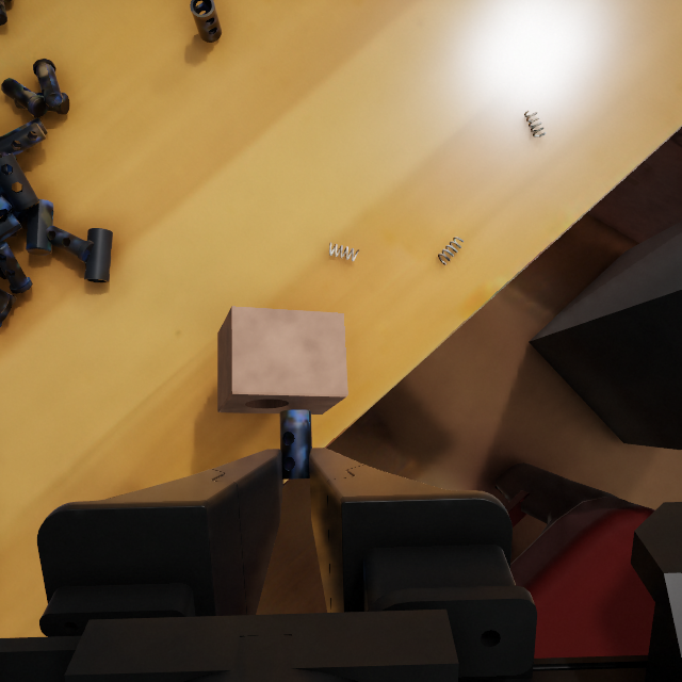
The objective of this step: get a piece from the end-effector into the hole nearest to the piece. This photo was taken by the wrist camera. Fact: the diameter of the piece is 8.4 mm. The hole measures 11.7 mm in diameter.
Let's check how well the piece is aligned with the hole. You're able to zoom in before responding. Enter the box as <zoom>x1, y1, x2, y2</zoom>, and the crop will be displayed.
<zoom>190, 310, 370, 490</zoom>
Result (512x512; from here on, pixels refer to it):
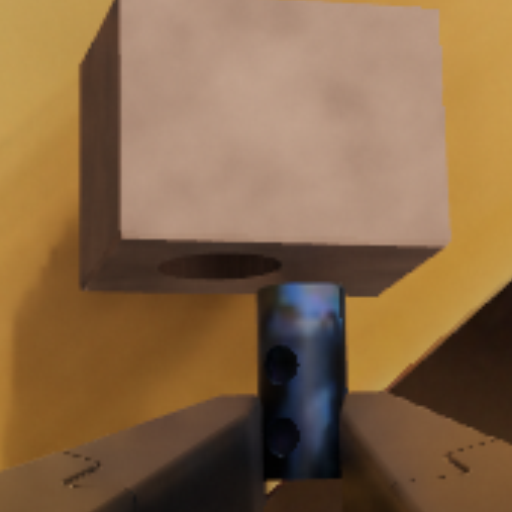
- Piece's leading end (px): x=300, y=286
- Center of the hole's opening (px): x=219, y=266
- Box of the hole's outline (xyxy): [157, 253, 281, 280]
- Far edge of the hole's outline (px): x=221, y=280
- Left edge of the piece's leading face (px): x=255, y=287
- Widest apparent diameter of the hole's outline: 124 px
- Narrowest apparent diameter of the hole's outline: 27 px
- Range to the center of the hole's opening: 20.4 cm
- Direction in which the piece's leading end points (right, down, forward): [-0.03, -0.98, 0.18]
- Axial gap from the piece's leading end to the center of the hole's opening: 2.3 mm
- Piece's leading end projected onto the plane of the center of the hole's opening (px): x=299, y=262
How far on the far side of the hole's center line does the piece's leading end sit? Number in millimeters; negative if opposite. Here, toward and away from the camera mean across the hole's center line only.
-1.0
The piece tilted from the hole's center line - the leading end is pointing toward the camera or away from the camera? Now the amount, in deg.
Toward, 7°
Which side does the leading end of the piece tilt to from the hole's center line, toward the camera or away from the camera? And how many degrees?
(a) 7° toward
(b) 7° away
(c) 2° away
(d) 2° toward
a
